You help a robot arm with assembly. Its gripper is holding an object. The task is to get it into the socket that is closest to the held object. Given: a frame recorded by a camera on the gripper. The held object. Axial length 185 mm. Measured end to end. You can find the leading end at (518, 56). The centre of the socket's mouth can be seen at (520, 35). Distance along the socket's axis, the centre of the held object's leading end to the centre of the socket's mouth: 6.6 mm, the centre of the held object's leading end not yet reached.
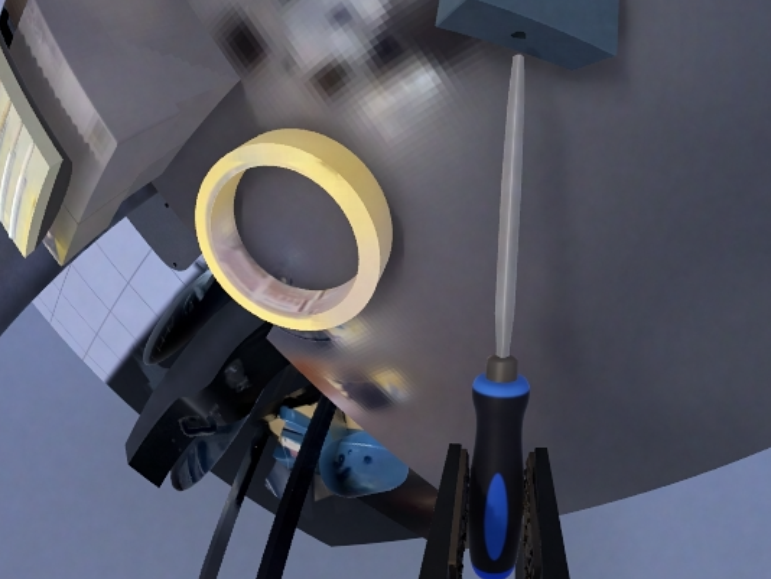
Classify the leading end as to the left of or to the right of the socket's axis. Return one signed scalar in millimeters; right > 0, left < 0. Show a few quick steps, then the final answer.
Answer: Leading end at (518, 56), socket at (520, 35)
Gap along the axis ≈ 6.6 mm
Pushed straight in, it lands at (520, 38)
Its miss has a component of 0.1 px left
Scale that way ≈ 3.27 px/mm
Offset = 0.1 / 3.27 = 0.0 mm
Answer: 0.0

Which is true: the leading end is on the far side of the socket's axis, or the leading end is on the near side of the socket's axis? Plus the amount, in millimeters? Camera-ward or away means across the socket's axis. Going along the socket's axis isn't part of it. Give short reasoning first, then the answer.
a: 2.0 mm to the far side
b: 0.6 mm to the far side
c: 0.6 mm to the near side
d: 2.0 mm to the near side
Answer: Leading end at (518, 56), socket at (520, 35)
Gap along the axis ≈ 6.6 mm
Pushed straight in, it lands at (520, 38)
Its miss has a component of 2.8 px to the far side
Scale that way ≈ 1.37 px/mm
Offset = 2.8 / 1.37 = 2.0 mm
Answer: a

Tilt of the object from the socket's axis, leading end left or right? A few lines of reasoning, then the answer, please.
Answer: Leading end at (518, 56)
50 mm back along its center line: (509, 214)
If it were straight, that would be at (502, 213)
The difference has a component of 6.9 px right
At about 3.41 px/mm, that's 6.9 / 3.41 = 2.0 mm
Its back end leans asin(2.0 / 50) = 2° that way, so its leading end points left
Answer: left

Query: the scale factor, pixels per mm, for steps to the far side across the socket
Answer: 1.4
